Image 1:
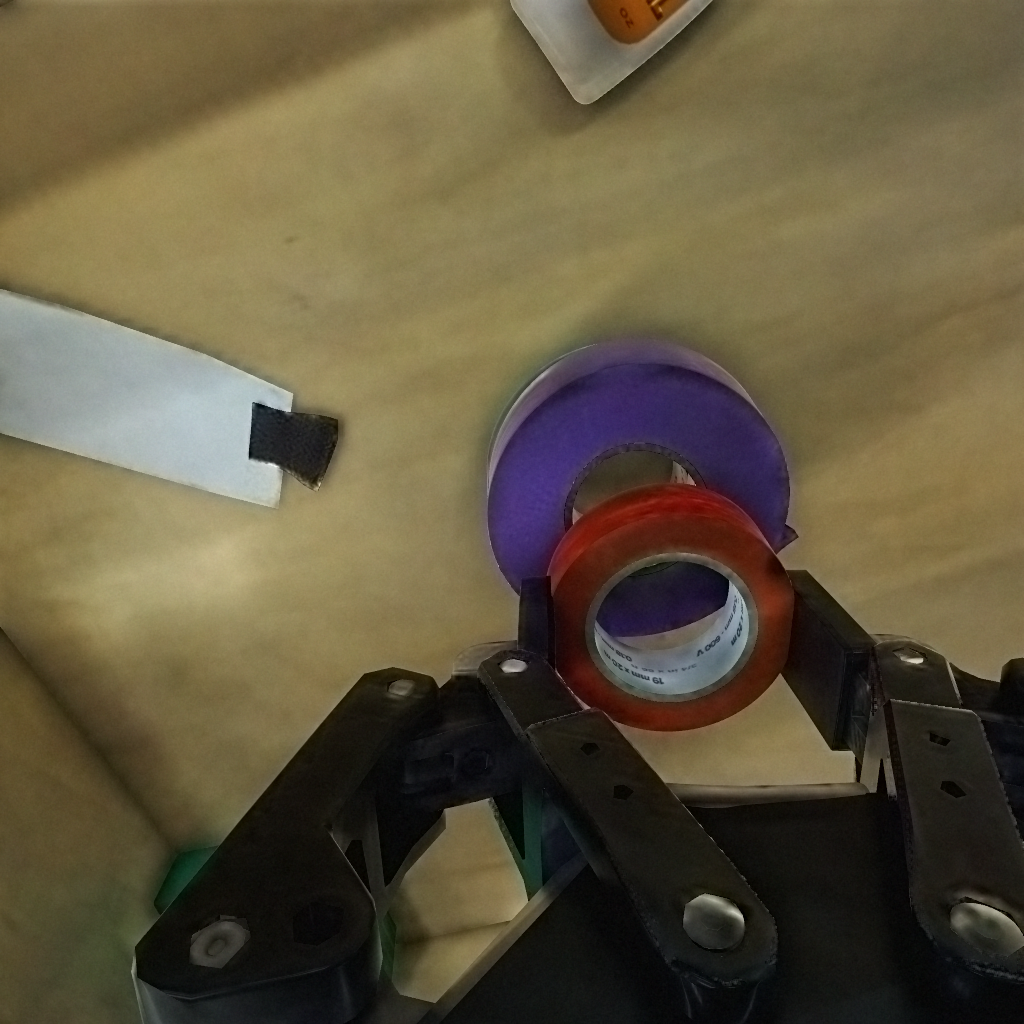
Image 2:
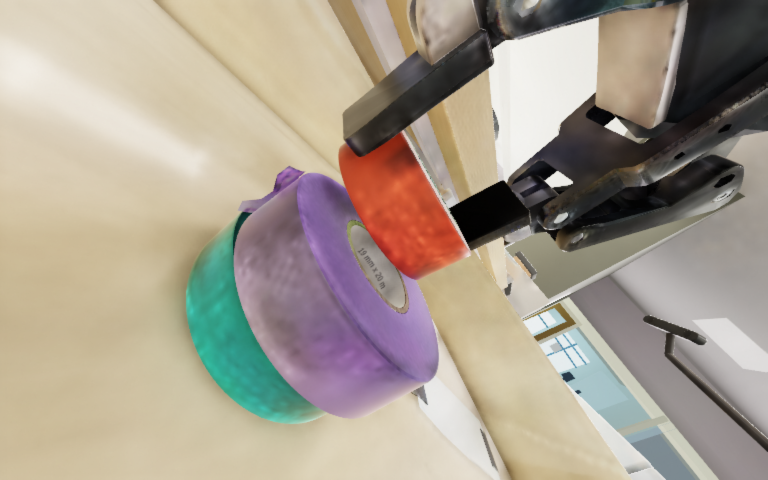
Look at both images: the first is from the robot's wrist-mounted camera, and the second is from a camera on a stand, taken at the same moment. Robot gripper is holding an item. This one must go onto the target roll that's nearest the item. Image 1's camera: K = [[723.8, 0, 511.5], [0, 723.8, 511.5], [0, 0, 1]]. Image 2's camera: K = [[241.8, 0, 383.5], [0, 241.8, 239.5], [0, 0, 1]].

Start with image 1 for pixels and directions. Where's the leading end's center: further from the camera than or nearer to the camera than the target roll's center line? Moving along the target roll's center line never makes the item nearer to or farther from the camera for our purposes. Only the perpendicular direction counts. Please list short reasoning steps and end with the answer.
Image 1: leading end at (658, 589), target roll at (635, 514)
Image 2: leading end at (385, 213), target roll at (381, 262)
Let g be the gap along the axis, d the offset away from image 1's camera, and s the offset to the right in image 1
s ≈ -0.3 mm
In image 1 it looks 18.3 mm out along the axis: 0.45 g + 0.89 d = 18.3
In image 2 it looks 10.8 mm out along the axis: 0.96 g + 0.13 d - 0.26 s = 10.8
Solving: g = 9.0 mm, d = 16.0 mm
So: Further

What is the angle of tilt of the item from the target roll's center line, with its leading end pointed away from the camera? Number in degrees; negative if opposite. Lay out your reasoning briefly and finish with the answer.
If it were straight, the item would be seen about 33° from end-on
It's seen about 27° from end-on
Its tail end leans 33 - 27 = 6° nearer to the camera, so its leading end points further from the camera
So: 6

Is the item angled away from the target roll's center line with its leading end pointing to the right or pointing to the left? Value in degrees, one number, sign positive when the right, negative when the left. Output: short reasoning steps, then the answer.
Leading end at (658, 589)
10 mm back along its center line: (665, 608)
If it were straight, that would be at (665, 612)
The difference has a component of 1.4 px to the right
At about 4.58 px/mm, that's 1.4 / 4.58 = 0.3 mm
Its tail end leans asin(0.3 / 10) = 2° that way, so its leading end points to the left
So: -2

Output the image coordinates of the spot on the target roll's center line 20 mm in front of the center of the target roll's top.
(648, 554)

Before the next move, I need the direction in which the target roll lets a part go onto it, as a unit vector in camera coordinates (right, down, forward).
[0.02, -0.43, 0.90]

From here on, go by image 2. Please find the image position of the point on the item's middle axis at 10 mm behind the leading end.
(410, 198)

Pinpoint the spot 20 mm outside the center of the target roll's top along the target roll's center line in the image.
(433, 230)

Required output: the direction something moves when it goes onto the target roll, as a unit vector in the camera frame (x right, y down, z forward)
[-0.82, 0.53, 0.23]

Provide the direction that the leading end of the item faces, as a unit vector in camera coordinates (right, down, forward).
[-0.84, 0.46, 0.30]

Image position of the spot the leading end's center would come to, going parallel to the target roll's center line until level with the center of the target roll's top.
(365, 226)

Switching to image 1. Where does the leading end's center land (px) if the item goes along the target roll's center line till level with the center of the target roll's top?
(652, 569)

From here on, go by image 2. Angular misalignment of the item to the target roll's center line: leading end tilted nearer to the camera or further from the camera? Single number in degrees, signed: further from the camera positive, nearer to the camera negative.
5

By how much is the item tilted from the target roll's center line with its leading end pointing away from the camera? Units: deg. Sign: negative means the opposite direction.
5
